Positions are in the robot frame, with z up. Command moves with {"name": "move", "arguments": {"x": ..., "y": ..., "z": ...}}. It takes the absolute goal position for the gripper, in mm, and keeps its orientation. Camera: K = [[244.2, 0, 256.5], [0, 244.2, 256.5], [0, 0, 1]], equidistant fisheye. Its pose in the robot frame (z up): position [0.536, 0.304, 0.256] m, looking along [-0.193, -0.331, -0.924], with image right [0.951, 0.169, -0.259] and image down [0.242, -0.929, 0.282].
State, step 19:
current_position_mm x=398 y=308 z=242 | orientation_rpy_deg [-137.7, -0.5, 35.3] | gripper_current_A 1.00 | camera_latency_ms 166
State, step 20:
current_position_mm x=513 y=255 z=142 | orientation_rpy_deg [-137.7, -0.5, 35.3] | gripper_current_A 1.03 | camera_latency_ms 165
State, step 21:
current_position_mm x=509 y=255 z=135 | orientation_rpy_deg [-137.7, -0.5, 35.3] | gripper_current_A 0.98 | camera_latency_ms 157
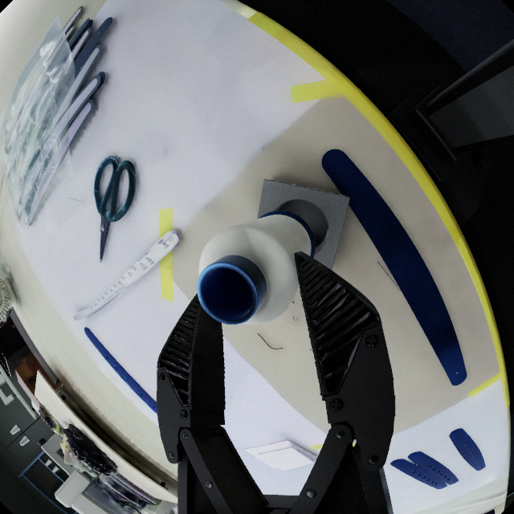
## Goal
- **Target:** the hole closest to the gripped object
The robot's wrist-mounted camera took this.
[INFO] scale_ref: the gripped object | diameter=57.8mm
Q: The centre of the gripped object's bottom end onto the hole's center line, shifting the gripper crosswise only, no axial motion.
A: {"name": "move", "arguments": {"x": 518, "y": 264, "z": 135}}
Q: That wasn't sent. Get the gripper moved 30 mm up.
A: {"name": "move", "arguments": {"x": 509, "y": 255, "z": 165}}
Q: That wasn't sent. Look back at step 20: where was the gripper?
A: x=513 y=255 z=142
